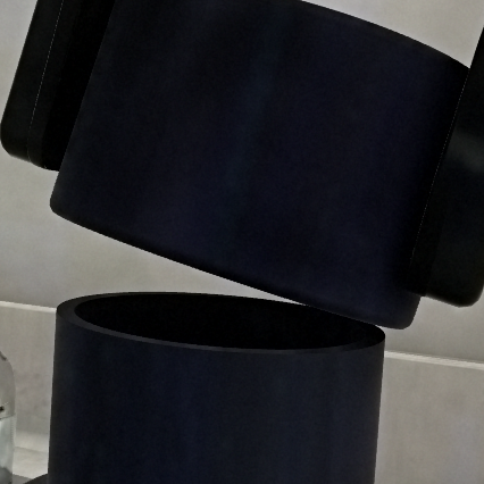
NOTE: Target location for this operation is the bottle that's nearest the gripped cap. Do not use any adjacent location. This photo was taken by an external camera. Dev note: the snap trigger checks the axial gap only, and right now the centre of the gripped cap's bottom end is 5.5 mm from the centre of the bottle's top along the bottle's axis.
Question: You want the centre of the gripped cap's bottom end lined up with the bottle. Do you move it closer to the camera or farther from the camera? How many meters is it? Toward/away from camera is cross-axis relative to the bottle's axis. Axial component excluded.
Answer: 0.0018 m closer
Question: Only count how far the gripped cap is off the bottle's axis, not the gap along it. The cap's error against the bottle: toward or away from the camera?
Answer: Away
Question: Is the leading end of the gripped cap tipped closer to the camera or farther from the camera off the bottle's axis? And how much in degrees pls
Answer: 4.6 degrees closer
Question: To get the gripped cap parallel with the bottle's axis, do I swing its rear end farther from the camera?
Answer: No
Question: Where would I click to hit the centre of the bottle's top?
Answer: [216, 318]
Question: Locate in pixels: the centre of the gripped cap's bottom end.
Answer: [222, 268]
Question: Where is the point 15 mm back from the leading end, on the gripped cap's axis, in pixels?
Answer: [264, 143]
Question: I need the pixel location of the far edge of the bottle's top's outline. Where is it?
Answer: [218, 294]
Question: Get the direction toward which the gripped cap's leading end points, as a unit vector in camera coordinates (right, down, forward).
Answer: [-0.31, 0.95, 0.03]
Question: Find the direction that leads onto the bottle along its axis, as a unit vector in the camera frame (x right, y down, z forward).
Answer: [-0.05, 1.00, 0.07]
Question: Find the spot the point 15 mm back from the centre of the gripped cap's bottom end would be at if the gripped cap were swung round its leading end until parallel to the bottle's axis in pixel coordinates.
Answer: [230, 136]
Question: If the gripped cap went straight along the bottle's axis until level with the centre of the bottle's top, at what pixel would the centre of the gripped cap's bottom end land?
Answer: [219, 315]
